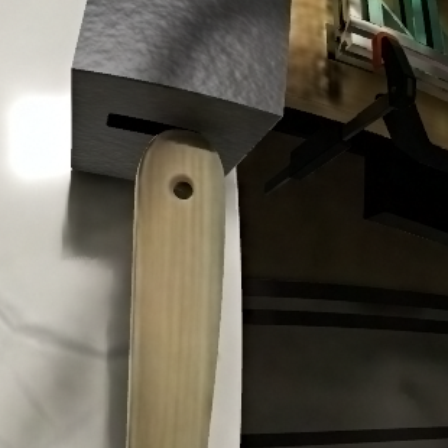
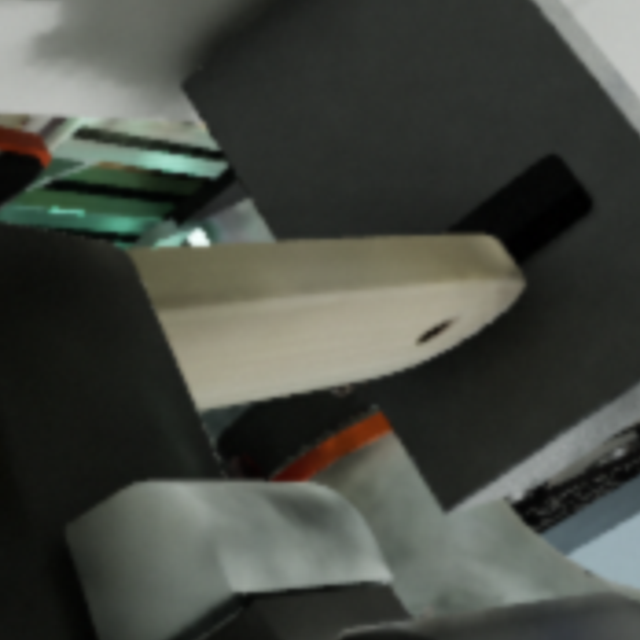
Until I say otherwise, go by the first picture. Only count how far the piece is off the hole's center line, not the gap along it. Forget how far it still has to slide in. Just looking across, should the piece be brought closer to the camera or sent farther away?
farther away
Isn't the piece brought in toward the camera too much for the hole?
Yes
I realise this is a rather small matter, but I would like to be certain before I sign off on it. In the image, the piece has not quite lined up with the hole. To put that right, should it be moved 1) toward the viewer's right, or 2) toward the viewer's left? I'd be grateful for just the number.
2
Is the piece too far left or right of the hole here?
right
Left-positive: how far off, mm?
-9.4 mm
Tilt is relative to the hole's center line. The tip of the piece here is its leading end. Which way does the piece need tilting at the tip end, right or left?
Right
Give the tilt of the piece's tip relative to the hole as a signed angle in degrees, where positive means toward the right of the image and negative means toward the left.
-6.1°
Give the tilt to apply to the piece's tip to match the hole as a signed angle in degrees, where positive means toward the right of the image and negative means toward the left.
+6.1°
